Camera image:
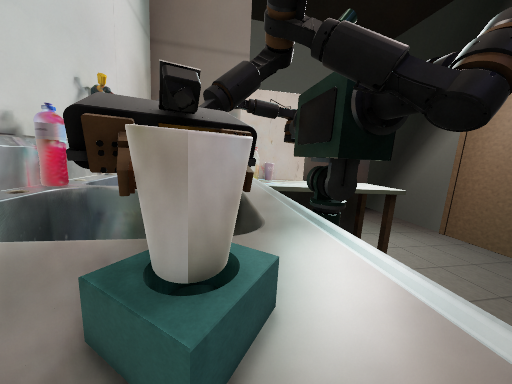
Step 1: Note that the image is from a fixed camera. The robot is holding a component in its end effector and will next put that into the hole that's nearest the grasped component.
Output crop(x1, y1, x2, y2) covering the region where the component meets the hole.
crop(40, 104, 320, 384)
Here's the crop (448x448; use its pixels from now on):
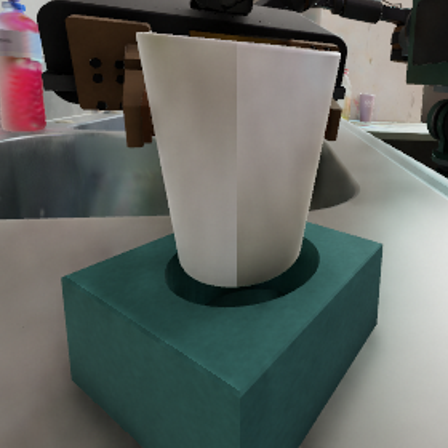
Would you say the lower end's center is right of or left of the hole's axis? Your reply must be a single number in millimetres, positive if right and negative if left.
-1.5
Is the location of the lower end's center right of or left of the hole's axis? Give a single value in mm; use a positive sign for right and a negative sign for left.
-1.5
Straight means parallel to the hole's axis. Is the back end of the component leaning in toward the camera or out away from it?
toward
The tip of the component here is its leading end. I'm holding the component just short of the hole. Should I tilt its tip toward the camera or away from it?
Toward the camera.
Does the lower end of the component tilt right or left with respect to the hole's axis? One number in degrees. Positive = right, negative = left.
-1
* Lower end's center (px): (243, 248)
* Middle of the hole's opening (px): (247, 258)
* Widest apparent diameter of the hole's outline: 156 px
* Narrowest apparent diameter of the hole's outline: 78 px
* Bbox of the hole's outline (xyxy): [164, 227, 319, 306]
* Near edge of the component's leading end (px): (242, 288)
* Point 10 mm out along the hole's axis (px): (247, 234)
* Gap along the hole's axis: 4.7 mm
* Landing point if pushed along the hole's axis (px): (243, 259)
